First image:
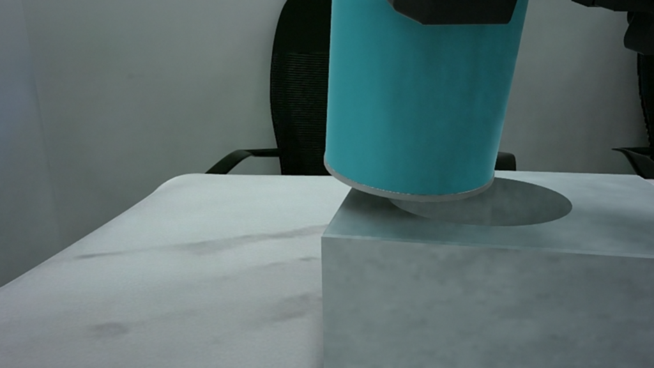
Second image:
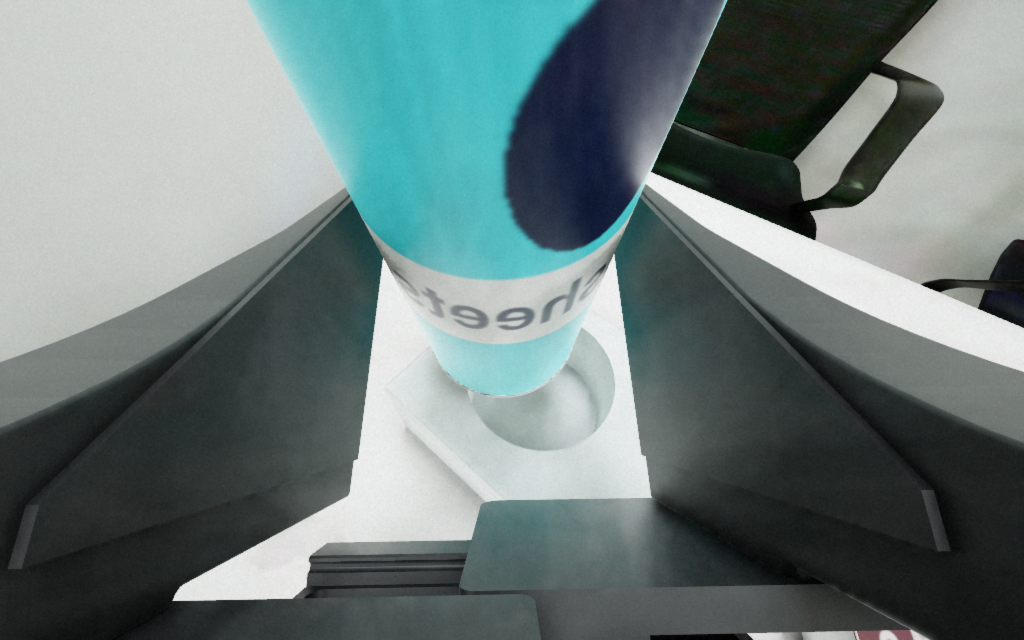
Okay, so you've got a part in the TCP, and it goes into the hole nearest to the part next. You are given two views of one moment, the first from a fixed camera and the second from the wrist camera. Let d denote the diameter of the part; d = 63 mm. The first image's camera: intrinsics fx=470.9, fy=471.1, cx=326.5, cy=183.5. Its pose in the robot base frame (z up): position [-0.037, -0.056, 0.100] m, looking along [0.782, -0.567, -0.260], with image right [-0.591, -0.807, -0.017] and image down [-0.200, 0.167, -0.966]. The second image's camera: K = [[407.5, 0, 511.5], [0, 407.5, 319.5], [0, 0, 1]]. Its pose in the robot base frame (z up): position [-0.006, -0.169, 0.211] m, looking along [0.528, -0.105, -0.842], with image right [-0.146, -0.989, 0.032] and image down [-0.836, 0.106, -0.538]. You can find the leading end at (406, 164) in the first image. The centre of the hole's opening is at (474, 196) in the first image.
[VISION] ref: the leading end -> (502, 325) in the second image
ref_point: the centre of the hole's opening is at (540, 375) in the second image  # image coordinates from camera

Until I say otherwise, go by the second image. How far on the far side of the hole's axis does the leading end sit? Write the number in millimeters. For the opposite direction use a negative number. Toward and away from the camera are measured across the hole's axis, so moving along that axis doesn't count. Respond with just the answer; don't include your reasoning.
16.8

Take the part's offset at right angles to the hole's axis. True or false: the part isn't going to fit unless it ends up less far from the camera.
True

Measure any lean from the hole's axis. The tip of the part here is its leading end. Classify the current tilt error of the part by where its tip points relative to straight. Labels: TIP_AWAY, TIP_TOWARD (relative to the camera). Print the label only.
TIP_AWAY
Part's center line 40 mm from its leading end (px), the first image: (419, 57)
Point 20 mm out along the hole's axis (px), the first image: (478, 142)
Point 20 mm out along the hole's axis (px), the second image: (545, 354)
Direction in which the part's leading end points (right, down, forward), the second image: [-0.01, 0.39, 0.92]
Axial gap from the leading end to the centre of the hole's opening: 10.1 mm
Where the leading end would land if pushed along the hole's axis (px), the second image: (502, 337)
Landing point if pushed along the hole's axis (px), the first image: (406, 190)

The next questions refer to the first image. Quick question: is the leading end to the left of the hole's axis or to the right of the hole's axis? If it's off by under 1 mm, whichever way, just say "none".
Left

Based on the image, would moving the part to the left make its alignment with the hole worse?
Yes

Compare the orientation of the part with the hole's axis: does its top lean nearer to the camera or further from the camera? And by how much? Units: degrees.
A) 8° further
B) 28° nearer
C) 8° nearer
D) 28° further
C
